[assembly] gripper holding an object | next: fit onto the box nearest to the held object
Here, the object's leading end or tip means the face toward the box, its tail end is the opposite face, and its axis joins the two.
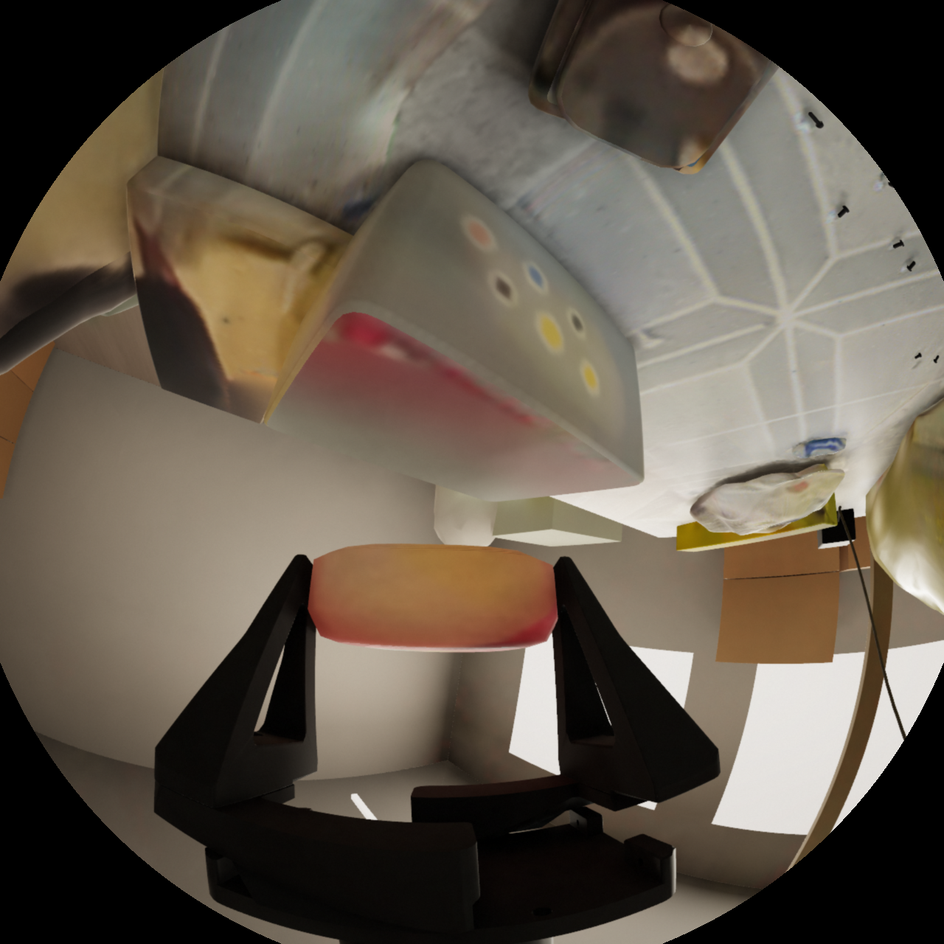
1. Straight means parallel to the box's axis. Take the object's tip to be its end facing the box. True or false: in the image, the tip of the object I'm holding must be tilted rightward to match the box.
True
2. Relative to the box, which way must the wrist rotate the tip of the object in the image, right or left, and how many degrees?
Right, 6 degrees
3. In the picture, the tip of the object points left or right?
left
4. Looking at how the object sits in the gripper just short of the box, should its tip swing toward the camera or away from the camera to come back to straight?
Its tip should swing 14° toward the camera.
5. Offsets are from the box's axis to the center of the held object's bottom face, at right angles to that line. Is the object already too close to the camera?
No
